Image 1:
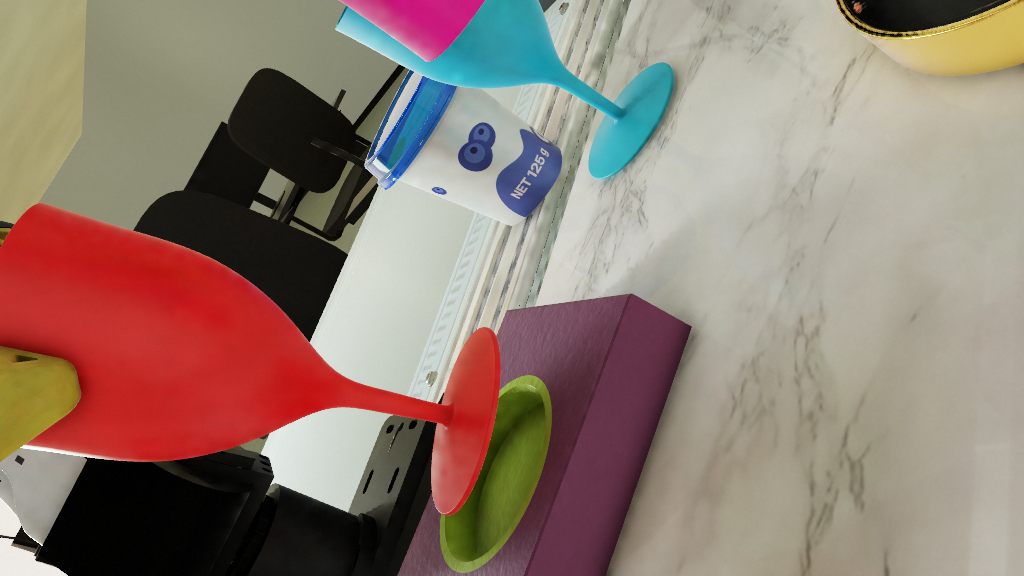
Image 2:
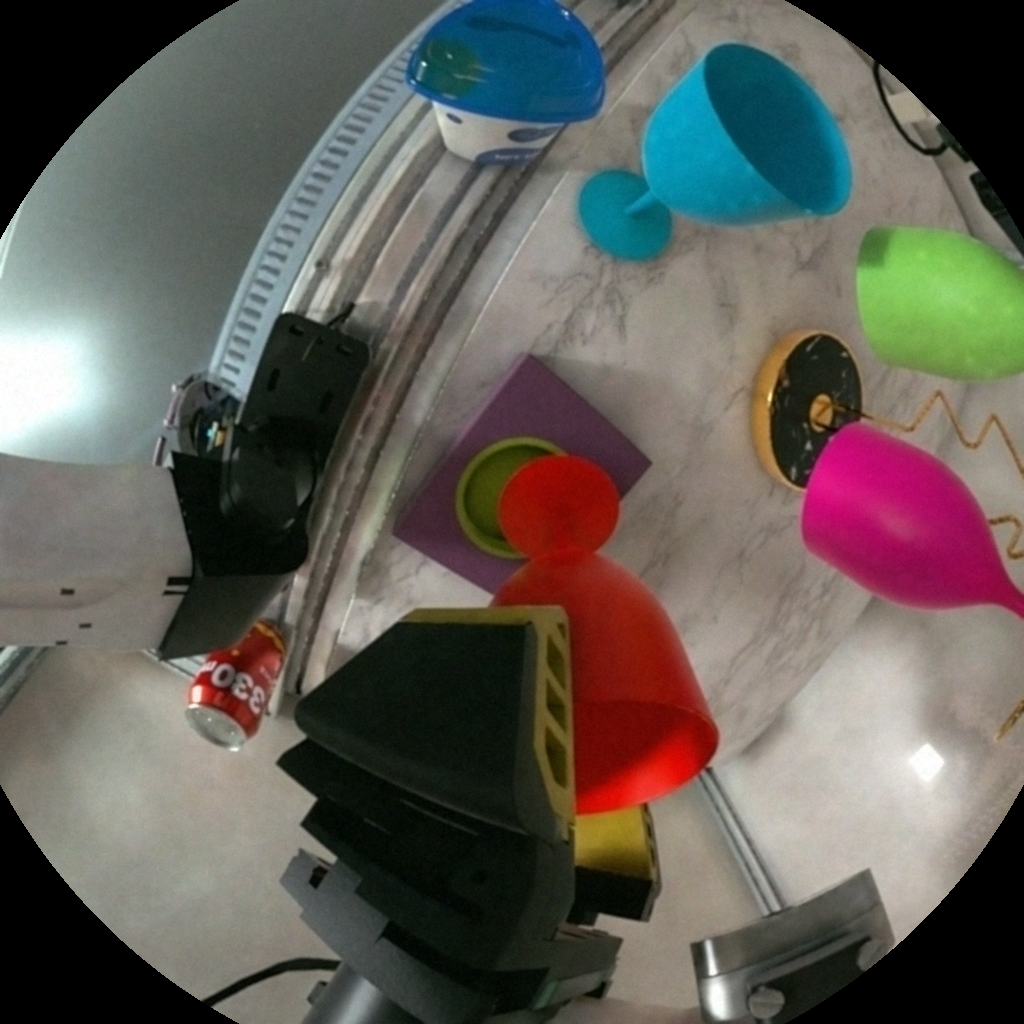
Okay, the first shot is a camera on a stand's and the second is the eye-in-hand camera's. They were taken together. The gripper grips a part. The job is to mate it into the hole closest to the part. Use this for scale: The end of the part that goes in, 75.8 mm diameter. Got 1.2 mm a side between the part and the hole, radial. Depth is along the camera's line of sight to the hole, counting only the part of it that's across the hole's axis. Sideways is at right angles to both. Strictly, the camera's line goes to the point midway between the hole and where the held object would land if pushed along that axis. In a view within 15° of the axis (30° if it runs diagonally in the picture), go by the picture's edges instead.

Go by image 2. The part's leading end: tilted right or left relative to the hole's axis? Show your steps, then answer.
Leading end at (559, 512)
50 mm back along its center line: (564, 558)
If it were straight, that would be at (583, 550)
The difference has a component of 20.6 px left
At about 1.95 px/mm, that's 20.6 / 1.95 = 10.6 mm
Its rear end leans asin(10.6 / 50) = 12° that way, so its leading end points right
Answer: Right
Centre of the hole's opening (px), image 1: (492, 469)
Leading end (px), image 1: (466, 419)
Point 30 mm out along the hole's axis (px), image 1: (431, 443)
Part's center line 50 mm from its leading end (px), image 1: (343, 392)
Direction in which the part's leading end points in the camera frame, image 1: [0.92, 0.25, 0.29]
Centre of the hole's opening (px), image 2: (521, 501)
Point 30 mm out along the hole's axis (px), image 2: (529, 519)
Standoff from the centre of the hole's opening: 25.3 mm
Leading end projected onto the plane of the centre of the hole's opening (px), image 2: (549, 497)
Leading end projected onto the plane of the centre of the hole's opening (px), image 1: (518, 443)
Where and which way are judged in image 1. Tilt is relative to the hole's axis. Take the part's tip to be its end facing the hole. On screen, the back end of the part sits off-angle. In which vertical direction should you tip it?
Up
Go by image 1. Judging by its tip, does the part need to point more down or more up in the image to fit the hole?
down
